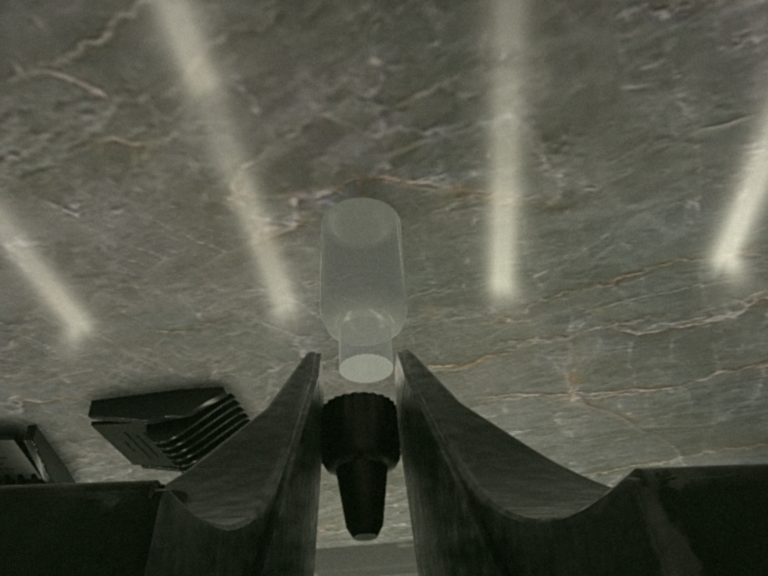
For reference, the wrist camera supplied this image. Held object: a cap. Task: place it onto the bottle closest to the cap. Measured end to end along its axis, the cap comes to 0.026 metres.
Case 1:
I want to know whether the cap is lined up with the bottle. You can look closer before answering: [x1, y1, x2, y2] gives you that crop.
[170, 226, 520, 576]
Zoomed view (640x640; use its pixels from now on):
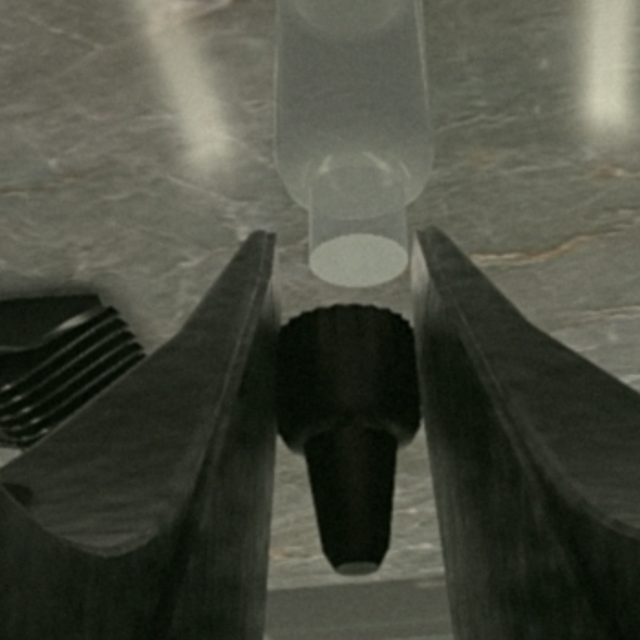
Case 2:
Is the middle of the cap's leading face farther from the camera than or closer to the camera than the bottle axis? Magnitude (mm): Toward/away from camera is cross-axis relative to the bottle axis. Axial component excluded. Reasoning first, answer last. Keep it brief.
Leading end at (344, 335), bottle at (358, 261)
Gap along the axis ≈ 11.5 mm
Pushed straight on, it lands at (342, 246)
Its miss has a component of 15.5 px closer to the camera
Scale that way ≈ 4.58 px/mm
Offset = 15.5 / 4.58 = 3.4 mm
So: Closer, 3.4 mm
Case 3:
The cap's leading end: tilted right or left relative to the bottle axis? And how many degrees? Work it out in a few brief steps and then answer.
Leading end at (344, 335)
20 mm back along its center line: (354, 514)
If it were straight, that would be at (349, 512)
The difference has a component of 4.5 px right
At about 9.91 px/mm, that's 4.5 / 9.91 = 0.5 mm
Its back end leans asin(0.5 / 20) = 1° that way, so its leading end points left
So: Left, 1°
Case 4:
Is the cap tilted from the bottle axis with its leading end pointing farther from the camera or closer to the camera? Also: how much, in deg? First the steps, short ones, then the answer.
If it were straight, the cap would be seen about 61° from end-on
It's seen about 64° from end-on
Its back end leans 64 - 61 = 3° farther from the camera, so its leading end points closer to the camera
So: Closer, 3°
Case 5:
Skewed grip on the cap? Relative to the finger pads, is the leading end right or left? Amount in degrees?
Left, 1°
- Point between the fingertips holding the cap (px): (340, 211)
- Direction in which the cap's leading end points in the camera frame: [-0.07, -0.81, 0.59]
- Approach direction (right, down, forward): [-0.05, -0.78, 0.62]
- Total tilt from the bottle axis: 3°
